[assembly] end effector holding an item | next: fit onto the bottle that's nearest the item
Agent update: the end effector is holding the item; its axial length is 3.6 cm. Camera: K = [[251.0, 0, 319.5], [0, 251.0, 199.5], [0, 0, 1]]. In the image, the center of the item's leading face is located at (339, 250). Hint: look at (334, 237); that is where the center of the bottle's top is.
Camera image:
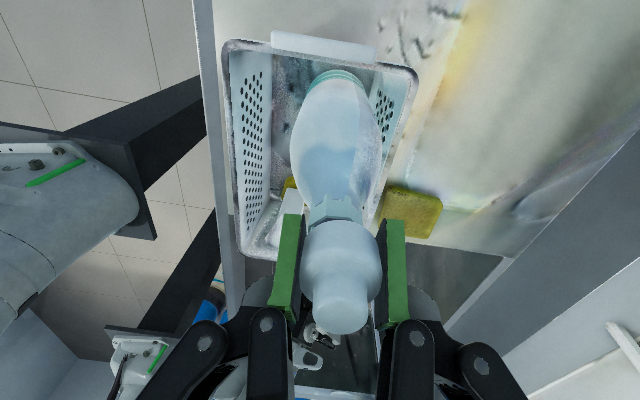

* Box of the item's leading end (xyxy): [302, 218, 377, 277]
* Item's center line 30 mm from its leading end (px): (340, 303)
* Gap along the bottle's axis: 1.0 cm
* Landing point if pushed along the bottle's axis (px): (339, 234)
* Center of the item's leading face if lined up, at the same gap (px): (334, 252)
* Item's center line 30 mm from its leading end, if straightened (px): (340, 311)
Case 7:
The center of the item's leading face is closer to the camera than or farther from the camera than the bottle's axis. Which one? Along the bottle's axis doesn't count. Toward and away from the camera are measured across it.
Closer
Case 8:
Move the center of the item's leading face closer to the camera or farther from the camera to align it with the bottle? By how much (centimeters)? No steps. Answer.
Farther, 0.2 cm
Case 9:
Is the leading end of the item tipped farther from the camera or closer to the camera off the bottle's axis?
Farther
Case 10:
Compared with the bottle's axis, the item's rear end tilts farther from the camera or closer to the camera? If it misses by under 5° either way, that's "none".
Closer
